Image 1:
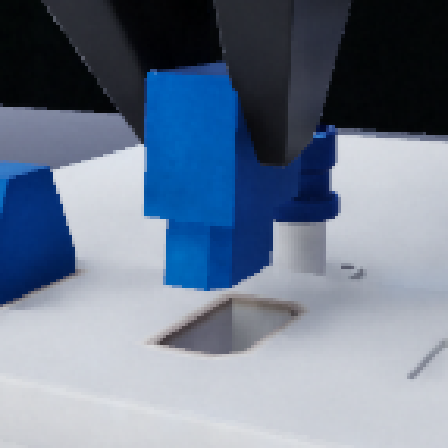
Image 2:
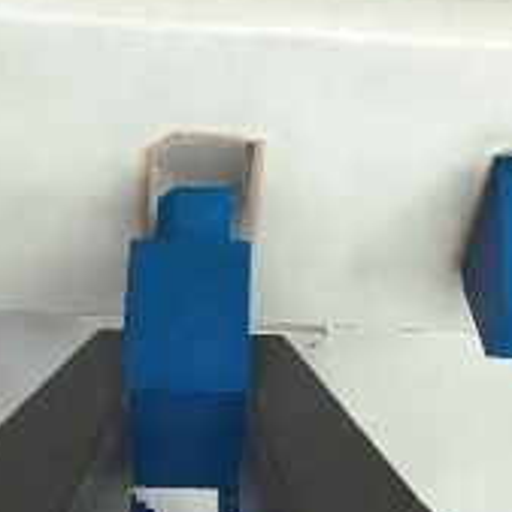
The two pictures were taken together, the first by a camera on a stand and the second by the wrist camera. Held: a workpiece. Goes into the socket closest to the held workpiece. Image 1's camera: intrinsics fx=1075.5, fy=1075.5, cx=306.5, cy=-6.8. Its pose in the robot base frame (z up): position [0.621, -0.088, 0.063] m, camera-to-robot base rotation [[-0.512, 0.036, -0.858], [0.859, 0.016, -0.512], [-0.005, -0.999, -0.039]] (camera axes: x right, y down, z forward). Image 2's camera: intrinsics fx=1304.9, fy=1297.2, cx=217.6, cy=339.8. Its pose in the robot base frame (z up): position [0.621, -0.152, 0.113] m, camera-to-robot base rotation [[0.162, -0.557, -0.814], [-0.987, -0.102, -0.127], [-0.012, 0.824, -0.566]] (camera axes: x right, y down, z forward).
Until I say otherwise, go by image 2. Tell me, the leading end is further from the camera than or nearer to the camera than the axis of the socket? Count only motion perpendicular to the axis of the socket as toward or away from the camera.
Nearer

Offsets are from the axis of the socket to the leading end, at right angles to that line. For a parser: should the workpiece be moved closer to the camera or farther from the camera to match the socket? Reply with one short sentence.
It should be moved farther from the camera.
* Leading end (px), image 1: [223, 273]
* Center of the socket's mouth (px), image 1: [233, 323]
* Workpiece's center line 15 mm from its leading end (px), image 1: [226, 154]
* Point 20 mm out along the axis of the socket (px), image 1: [232, 170]
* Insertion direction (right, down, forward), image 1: [0.00, 1.00, 0.04]
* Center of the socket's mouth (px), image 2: [198, 199]
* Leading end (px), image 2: [196, 233]
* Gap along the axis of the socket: 7.5 mm
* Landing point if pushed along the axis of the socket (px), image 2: [197, 182]
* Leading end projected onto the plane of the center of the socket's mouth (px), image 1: [223, 331]
